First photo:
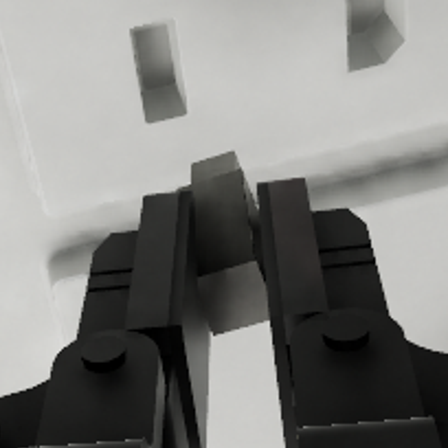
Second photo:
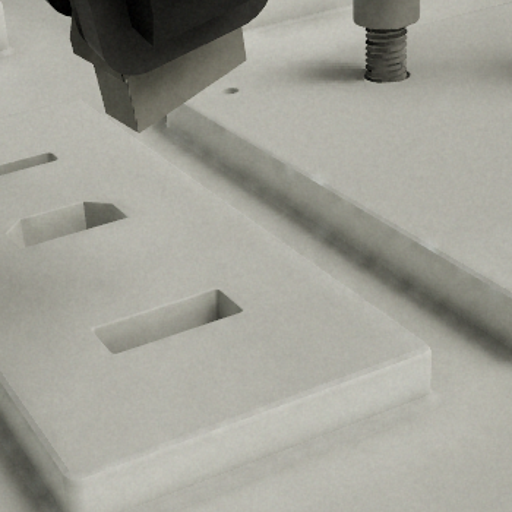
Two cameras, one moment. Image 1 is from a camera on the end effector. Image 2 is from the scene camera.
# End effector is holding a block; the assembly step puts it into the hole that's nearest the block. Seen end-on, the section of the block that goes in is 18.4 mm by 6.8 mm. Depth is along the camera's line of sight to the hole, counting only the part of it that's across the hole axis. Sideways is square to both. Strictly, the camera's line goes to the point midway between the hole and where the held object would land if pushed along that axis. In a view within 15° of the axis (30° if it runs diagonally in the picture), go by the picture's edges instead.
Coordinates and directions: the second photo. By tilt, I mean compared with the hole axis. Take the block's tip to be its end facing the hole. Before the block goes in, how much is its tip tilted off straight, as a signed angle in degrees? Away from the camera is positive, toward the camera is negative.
+17°
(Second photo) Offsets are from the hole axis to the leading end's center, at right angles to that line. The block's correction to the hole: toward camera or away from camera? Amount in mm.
Toward camera, 6 mm.
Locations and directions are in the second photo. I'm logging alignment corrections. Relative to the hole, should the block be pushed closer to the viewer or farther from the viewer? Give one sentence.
It should be pushed closer to the viewer.
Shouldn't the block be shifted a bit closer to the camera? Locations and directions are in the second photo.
Yes
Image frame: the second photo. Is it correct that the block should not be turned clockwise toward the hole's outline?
No
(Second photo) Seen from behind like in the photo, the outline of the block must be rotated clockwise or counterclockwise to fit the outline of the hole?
clockwise
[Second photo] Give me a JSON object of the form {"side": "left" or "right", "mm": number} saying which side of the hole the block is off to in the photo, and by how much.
{"side": "right", "mm": 4}
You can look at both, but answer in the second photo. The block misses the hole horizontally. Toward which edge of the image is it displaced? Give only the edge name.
right
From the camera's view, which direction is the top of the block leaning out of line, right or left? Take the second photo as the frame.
Left
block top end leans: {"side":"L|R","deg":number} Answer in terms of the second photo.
{"side":"L","deg":6}
